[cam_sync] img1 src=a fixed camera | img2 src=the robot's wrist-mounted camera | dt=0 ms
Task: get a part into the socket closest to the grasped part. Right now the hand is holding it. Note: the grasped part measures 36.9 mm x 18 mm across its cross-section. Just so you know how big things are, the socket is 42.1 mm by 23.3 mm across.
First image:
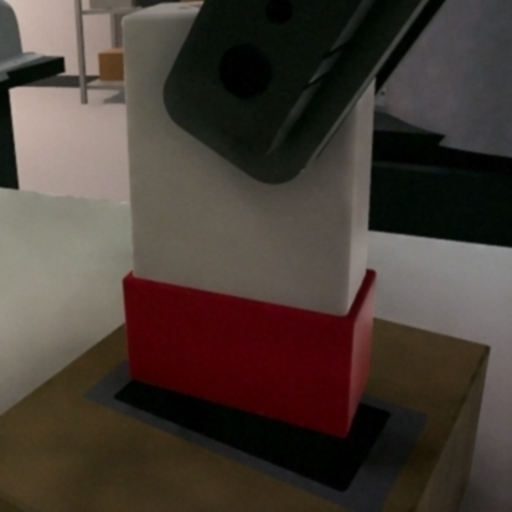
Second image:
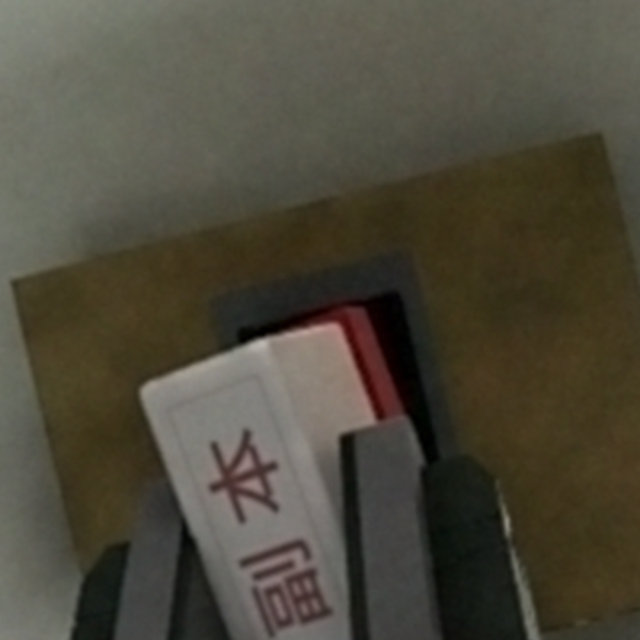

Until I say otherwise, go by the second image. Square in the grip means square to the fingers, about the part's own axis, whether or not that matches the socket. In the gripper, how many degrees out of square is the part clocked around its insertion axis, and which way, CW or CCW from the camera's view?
5.3° CCW
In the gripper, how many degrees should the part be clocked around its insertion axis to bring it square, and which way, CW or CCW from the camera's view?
5.3° CW
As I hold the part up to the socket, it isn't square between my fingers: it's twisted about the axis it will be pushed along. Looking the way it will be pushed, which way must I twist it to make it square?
Clockwise
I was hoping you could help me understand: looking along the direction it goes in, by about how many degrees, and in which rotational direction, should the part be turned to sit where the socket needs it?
7.1° clockwise
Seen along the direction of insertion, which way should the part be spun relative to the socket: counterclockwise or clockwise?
It should be spun clockwise.
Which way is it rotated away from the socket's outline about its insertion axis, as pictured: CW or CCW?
CCW
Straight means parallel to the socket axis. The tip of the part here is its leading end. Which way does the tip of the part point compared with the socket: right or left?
Right
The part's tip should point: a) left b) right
a
